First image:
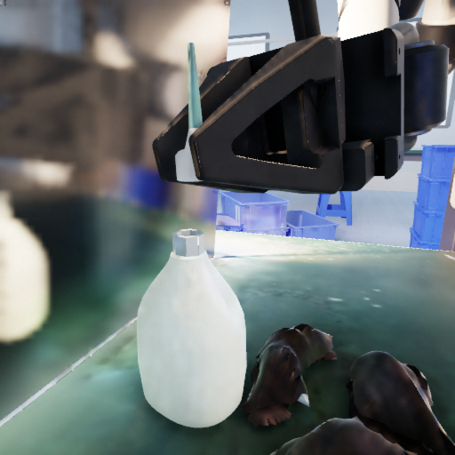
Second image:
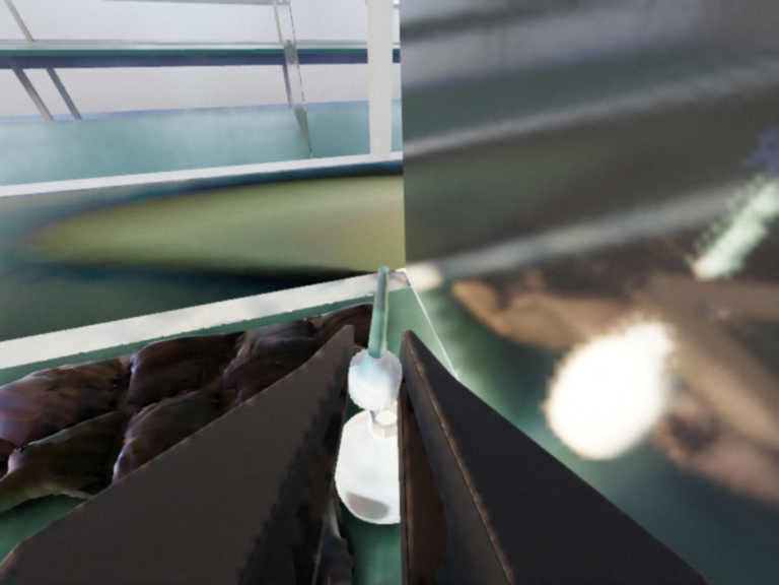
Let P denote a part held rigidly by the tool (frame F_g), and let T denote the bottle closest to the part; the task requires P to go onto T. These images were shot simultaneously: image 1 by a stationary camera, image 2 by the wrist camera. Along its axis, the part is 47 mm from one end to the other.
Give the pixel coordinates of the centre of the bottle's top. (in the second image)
[386, 412]

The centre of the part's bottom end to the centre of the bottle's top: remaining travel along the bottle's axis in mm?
20.7 mm

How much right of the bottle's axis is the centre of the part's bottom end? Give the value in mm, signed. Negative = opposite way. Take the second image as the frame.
-4.2

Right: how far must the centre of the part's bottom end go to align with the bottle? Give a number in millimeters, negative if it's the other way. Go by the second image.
4.2

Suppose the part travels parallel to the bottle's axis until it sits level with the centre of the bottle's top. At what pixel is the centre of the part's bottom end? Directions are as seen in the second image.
[375, 418]

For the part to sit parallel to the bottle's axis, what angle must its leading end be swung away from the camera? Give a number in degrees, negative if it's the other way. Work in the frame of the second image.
-1

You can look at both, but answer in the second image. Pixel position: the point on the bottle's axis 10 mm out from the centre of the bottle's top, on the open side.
[386, 398]

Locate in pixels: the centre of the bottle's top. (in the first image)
[188, 233]

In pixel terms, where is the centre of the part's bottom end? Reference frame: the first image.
[199, 180]

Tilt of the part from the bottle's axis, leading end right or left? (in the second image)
left

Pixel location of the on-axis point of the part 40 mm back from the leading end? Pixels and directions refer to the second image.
[381, 292]

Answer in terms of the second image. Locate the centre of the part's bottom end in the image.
[374, 386]

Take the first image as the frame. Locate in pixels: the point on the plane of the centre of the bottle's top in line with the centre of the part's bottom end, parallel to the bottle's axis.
[200, 233]

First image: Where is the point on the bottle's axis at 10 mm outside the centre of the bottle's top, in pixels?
[187, 208]

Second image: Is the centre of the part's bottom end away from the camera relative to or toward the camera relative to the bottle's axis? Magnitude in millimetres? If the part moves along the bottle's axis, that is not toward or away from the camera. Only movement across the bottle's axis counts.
toward, 2.2 mm

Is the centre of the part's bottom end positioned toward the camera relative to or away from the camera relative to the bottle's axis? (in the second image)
toward

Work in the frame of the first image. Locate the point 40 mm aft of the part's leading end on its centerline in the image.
[192, 64]

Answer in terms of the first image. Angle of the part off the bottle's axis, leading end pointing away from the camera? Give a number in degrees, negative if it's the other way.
-3

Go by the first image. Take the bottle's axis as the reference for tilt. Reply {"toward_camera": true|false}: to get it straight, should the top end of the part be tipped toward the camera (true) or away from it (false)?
{"toward_camera": true}
